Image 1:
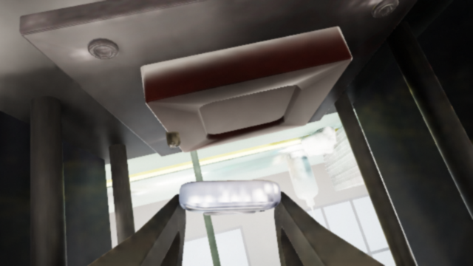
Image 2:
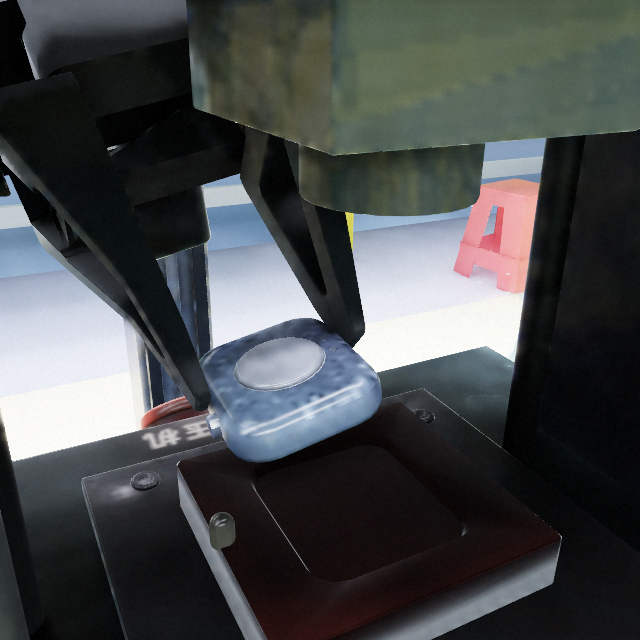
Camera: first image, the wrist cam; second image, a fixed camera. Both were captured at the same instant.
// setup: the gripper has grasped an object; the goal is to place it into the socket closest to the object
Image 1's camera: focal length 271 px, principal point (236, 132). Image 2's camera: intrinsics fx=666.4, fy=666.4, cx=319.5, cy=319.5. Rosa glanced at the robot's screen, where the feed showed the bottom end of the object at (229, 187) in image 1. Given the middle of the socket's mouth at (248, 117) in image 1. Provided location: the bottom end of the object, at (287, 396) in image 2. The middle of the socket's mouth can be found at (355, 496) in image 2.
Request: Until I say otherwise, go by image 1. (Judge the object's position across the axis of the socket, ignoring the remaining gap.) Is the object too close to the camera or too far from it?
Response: Too close

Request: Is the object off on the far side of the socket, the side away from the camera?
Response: No

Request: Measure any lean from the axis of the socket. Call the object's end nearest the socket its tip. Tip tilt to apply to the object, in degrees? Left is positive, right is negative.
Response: +12°

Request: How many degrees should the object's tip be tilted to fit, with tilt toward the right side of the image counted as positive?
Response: -12°

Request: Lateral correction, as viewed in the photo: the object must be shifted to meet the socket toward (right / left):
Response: Right

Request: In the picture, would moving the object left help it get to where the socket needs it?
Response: No

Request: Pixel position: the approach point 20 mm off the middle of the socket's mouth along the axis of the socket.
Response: (258, 155)

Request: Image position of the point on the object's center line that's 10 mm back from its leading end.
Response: (229, 210)

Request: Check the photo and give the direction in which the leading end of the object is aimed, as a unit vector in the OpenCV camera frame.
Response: [-0.03, -0.95, 0.31]

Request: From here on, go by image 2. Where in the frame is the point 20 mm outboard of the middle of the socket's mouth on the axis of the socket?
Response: (357, 434)

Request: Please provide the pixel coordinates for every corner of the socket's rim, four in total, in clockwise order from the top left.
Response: (240, 468), (379, 428), (484, 527), (320, 591)

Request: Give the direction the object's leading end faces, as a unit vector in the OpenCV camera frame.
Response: [0.17, 0.86, 0.48]

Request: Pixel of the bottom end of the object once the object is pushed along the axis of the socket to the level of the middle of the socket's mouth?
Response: (288, 499)

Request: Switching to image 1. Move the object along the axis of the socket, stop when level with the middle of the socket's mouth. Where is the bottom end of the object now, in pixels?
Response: (213, 119)

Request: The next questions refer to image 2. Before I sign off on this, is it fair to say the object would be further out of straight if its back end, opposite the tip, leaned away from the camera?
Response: No

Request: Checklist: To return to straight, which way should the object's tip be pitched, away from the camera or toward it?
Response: The tip should be pitched 6° toward the camera.
